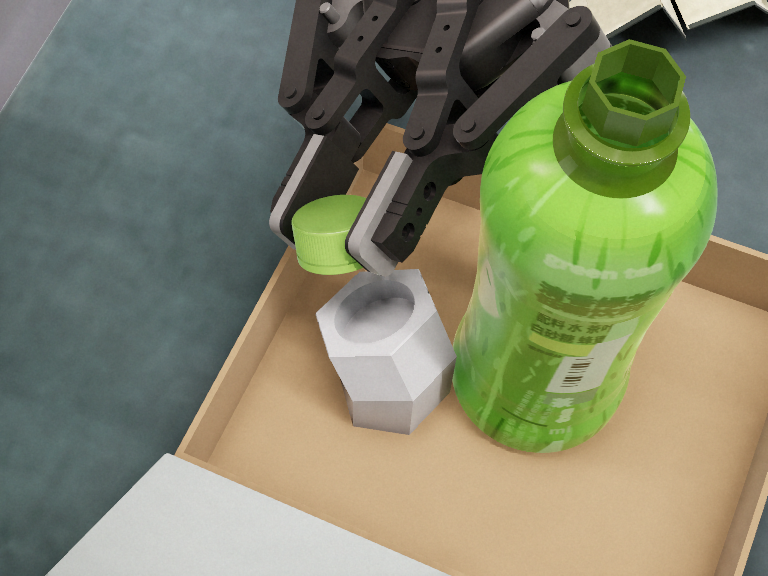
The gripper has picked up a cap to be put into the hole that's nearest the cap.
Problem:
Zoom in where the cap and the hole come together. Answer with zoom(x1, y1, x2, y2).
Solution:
zoom(270, 170, 480, 380)
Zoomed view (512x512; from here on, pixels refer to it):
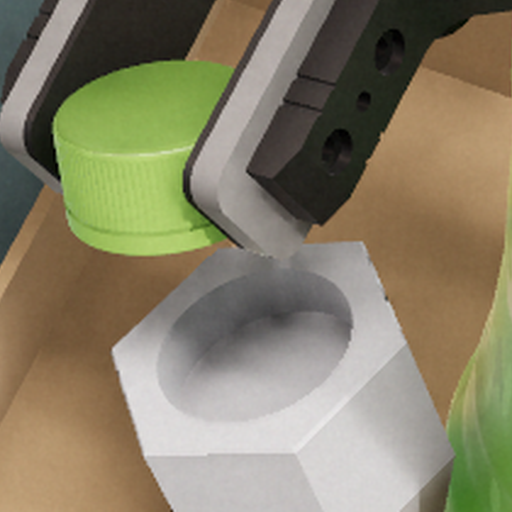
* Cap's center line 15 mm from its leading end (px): (156, 109)
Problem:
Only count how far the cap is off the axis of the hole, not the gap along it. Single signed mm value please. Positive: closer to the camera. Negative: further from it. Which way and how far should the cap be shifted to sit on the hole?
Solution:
-1.0
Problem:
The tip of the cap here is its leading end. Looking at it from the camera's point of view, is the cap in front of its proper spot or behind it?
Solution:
front
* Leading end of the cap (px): (172, 202)
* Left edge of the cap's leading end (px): (69, 227)
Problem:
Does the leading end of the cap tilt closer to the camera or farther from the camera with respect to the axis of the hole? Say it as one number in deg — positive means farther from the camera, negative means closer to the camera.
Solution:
-10.3
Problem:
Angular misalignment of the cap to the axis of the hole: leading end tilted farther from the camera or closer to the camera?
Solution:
Closer
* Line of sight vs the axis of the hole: 48.0°
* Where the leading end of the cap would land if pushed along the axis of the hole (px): (245, 353)
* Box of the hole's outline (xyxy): [156, 269, 352, 422]
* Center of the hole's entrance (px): (254, 344)
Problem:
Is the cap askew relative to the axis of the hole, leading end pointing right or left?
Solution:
Left
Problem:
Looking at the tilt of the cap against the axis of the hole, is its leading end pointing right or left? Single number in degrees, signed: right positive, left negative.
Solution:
-13.8
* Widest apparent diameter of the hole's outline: 207 px
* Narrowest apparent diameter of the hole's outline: 138 px
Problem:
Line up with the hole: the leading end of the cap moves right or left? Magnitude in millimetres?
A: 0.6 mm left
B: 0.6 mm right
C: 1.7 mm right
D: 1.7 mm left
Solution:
C
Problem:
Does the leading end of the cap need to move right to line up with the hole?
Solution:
Yes
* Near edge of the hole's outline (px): (285, 408)
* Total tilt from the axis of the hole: 17.2°
